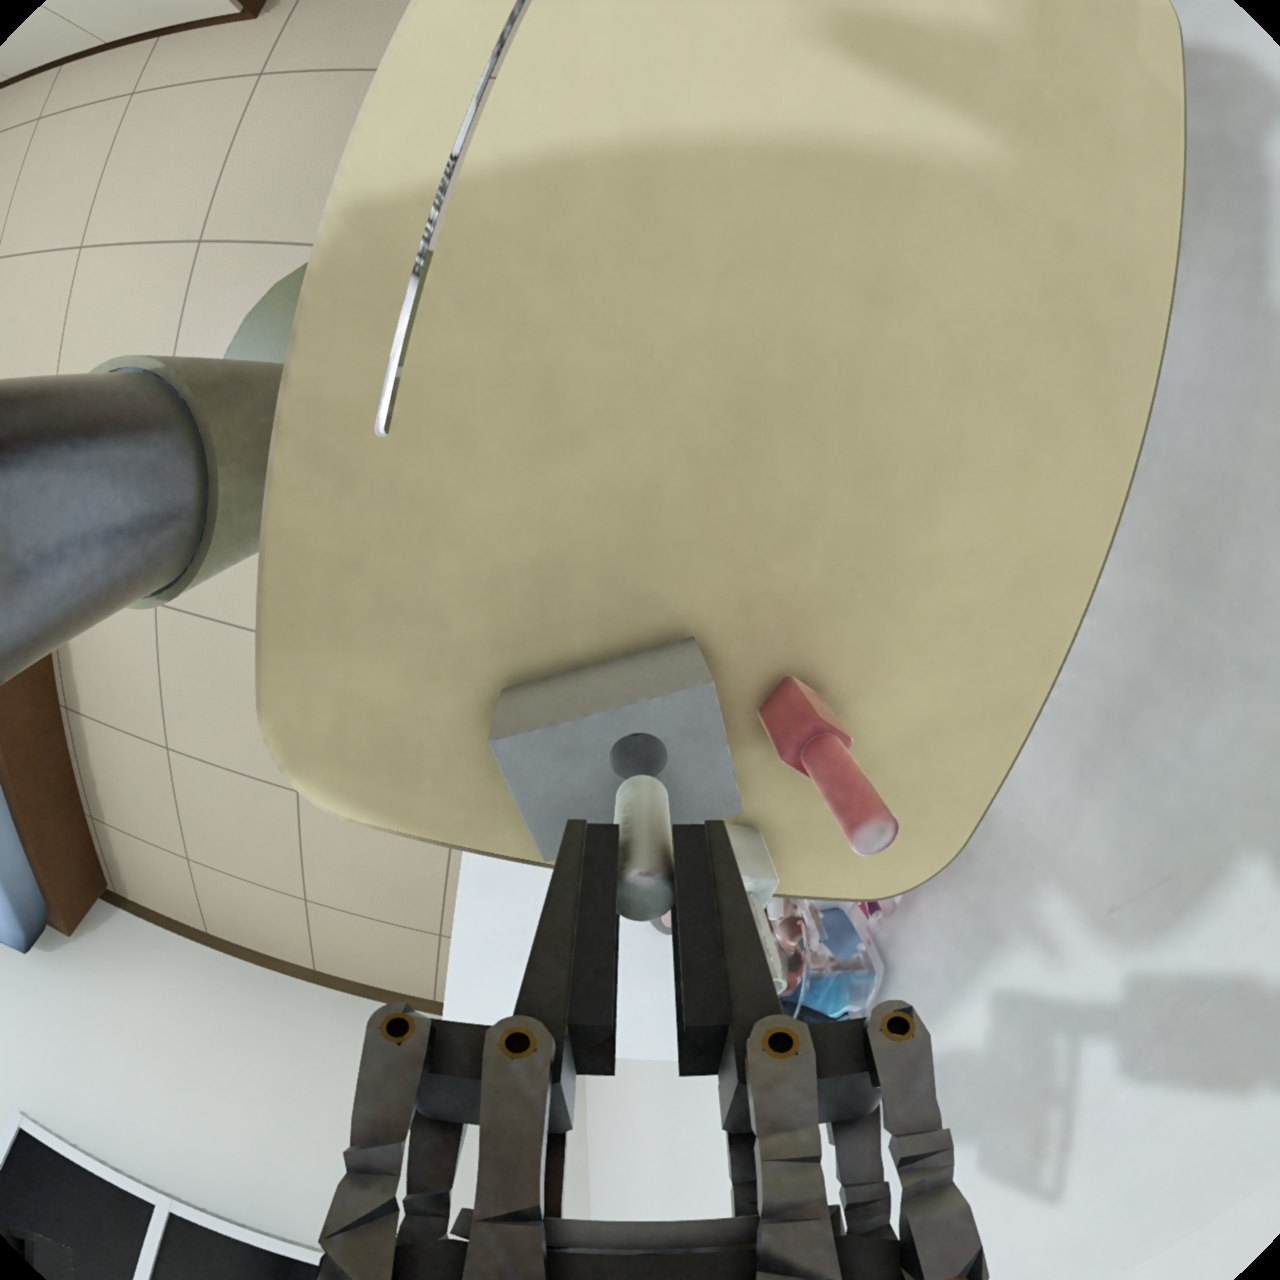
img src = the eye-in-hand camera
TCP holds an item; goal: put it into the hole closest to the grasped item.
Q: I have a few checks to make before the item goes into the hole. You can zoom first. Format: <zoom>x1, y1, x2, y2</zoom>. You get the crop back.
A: <zoom>470, 680, 770, 980</zoom>
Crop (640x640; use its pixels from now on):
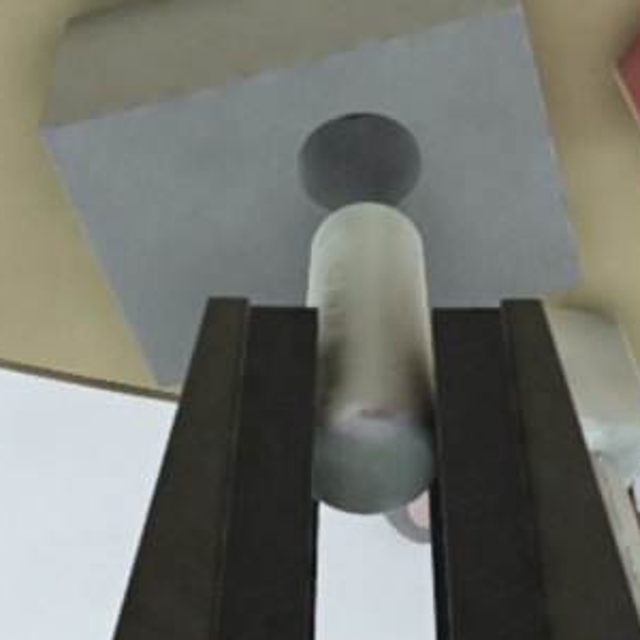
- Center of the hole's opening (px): [359, 165]
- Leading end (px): [367, 247]
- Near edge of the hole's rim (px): [352, 112]
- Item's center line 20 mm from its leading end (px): [370, 325]
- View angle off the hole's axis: 33°
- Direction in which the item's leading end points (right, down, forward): [-0.02, -0.24, 0.97]
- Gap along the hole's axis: 1.94 cm
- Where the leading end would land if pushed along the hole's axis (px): [356, 169]
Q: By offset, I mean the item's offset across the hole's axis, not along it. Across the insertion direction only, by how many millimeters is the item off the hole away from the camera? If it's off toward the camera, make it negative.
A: +0.6 mm
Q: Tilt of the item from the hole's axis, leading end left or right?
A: Right
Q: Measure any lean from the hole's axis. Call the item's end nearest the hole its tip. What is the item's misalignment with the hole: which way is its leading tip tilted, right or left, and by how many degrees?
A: Right, 3 degrees
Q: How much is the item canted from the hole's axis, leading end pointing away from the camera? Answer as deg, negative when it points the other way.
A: 8
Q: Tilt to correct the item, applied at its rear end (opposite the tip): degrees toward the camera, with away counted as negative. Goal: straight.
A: -8°
